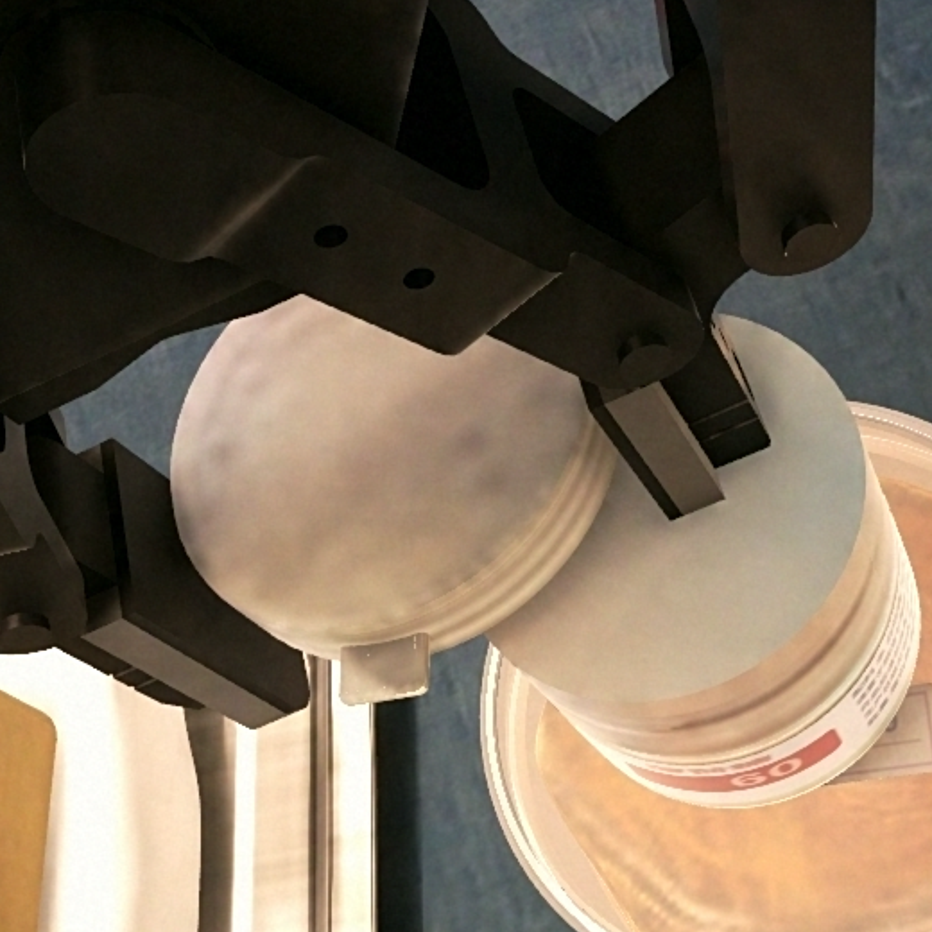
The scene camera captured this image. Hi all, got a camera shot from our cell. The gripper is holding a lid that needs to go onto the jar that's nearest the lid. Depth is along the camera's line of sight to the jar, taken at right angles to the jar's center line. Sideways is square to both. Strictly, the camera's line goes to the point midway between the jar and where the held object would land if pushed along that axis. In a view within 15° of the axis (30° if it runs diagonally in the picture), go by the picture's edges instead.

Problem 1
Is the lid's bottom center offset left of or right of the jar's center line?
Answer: Left
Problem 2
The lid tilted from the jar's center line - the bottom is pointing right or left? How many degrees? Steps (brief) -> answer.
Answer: Bottom at [410, 452]
10 mm back along its center line: [372, 412]
If it were straight, that would be at [374, 411]
The difference has a component of 2.1 px left
At about 9.05 px/mm, that's 2.1 / 9.05 = 0.2 mm
Its upper end leans asin(0.2 / 10) = 1° that way, so its bottom points right
So: 1° right
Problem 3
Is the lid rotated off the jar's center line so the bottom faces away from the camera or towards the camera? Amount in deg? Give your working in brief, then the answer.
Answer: If it were straight, the lid would be seen about 37° from end-on
It's seen about 38° from end-on
Its upper end leans 38 - 37 = 1° away from the camera, so its bottom points towards the camera
So: 1° towards
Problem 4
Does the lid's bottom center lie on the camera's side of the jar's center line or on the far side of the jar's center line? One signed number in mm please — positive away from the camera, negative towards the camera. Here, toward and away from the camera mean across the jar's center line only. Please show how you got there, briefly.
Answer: Bottom at [410, 452], jar at [650, 495]
Gap along the axis ≈ 4.4 mm
Pushed straight on, it lands at [426, 469]
Its miss has a component of 157.3 px away from the camera
Scale that way ≈ 7.24 px/mm
Offset = 157.3 / 7.24 = 21.7 mm
So: 21.7
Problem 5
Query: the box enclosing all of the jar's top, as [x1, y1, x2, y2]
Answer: [449, 311, 865, 702]
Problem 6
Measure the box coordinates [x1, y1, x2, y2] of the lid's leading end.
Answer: [213, 264, 621, 665]
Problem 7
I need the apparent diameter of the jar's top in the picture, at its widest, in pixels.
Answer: 433
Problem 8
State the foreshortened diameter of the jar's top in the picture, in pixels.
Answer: 371
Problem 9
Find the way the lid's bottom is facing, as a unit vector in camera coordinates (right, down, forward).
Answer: [0.33, 0.45, 0.83]
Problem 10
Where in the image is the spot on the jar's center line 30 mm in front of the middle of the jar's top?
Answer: [562, 360]
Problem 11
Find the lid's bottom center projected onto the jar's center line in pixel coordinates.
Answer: [638, 477]
